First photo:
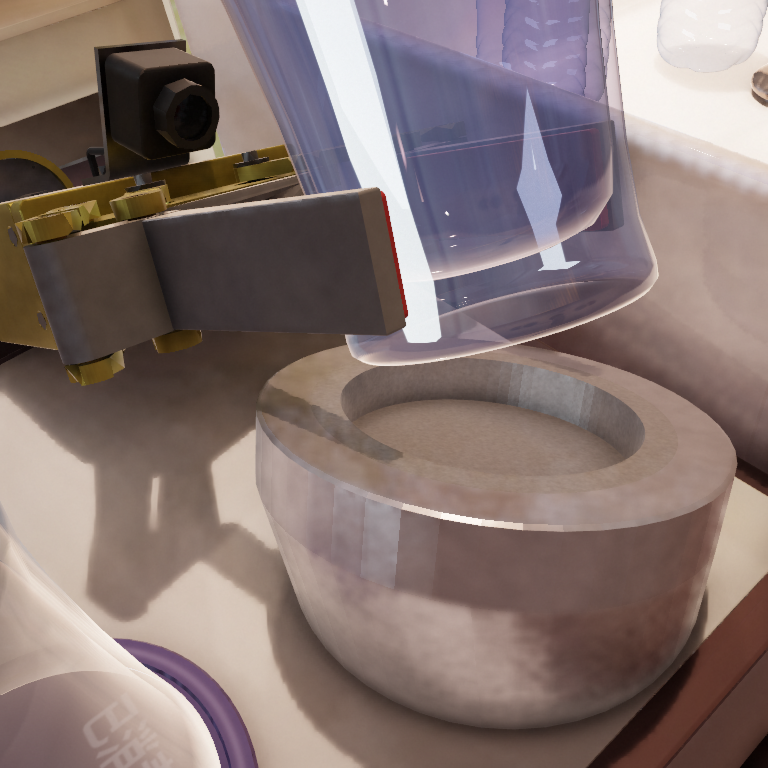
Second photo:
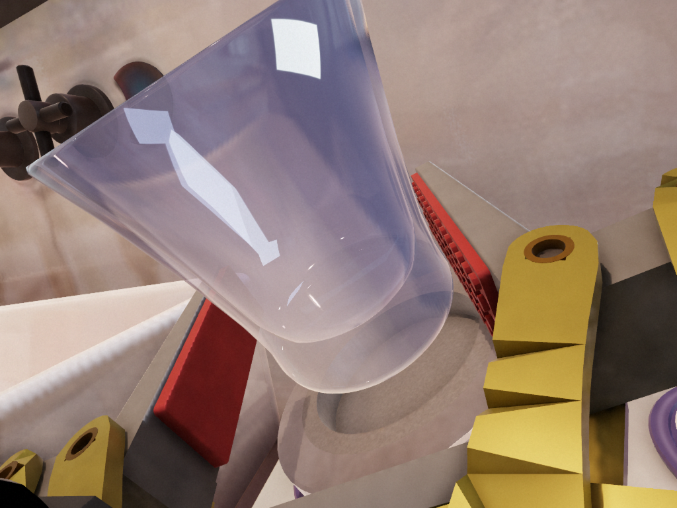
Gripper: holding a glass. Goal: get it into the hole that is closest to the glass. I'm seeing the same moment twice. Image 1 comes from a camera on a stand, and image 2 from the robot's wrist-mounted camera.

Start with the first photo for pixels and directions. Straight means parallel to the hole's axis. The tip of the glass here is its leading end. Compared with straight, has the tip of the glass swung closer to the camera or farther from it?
closer
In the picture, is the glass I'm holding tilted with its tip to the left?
No
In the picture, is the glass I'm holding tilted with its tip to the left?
No
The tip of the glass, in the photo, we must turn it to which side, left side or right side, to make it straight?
left
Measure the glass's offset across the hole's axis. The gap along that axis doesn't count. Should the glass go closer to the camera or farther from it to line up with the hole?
Farther
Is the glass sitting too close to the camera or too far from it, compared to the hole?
Too close
